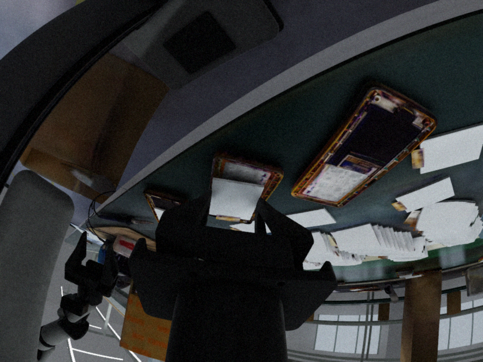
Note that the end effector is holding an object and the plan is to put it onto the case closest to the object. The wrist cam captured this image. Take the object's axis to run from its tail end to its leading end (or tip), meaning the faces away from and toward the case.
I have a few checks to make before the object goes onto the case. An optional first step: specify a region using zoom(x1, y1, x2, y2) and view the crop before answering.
zoom(200, 120, 340, 260)
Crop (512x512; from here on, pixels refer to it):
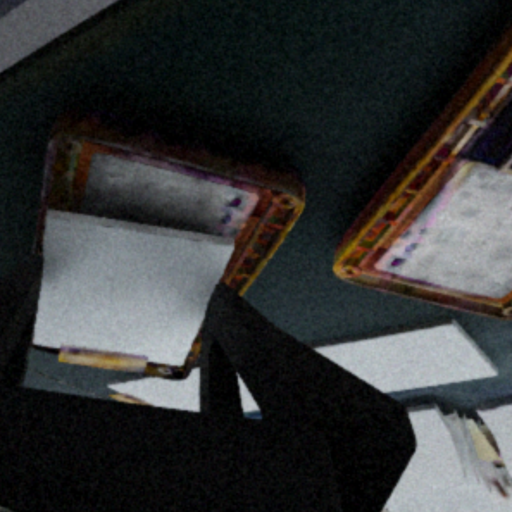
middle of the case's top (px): (131, 287)
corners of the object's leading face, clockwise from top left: (47, 207), (235, 237), (182, 359), (34, 337)
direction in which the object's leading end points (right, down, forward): [0.07, -0.79, 0.61]
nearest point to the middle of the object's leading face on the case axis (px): (125, 313)
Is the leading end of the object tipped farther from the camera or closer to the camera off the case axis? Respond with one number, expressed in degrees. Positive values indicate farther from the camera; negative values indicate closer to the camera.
7.1
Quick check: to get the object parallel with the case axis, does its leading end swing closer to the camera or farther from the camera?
closer
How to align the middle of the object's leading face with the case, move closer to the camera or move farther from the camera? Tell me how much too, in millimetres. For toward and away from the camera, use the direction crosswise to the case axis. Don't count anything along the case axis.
farther, 11.4 mm
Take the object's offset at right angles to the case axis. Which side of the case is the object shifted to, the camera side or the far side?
The camera side, 11.4 mm.
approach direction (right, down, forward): [0.17, -0.84, 0.51]
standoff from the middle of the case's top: 7.5 mm
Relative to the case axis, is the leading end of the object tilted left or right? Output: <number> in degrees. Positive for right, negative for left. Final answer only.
-4.8
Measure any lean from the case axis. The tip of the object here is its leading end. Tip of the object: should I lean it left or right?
Right.
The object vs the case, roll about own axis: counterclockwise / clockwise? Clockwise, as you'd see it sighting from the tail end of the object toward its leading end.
counterclockwise
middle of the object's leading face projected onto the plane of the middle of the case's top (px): (129, 266)
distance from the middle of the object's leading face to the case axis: 11.5 mm
